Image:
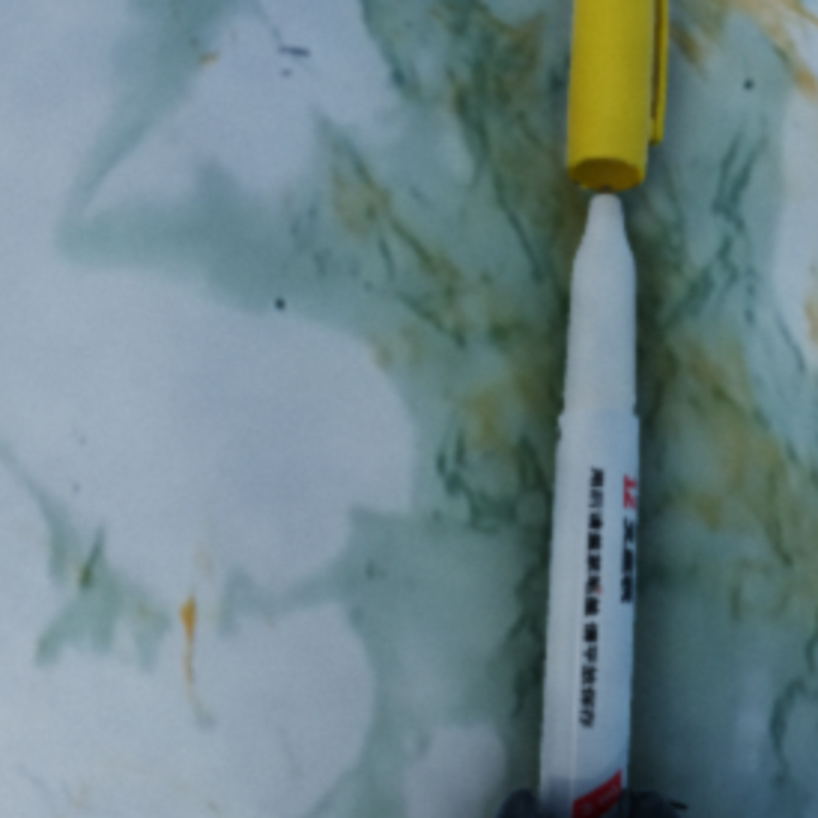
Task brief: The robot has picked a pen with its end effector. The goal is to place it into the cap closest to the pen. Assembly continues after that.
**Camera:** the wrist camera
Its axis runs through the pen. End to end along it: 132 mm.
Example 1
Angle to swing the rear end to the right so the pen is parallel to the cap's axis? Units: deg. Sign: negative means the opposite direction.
-1
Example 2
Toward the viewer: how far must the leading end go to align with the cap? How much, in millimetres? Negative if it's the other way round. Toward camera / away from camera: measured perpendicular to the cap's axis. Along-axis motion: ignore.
2.0
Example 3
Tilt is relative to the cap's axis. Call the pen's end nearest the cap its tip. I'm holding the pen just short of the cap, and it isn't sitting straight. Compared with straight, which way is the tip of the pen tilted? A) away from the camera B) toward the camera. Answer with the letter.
A
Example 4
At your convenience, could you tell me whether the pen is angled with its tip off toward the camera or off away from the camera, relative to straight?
Away
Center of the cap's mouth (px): (605, 175)
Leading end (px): (606, 185)
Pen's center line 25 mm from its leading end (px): (600, 359)
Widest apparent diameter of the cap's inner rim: 69 px
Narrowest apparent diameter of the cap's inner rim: 32 px
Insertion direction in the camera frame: [0.06, -0.97, 0.22]
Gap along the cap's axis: 0.6 mm
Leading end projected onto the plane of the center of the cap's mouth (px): (606, 181)
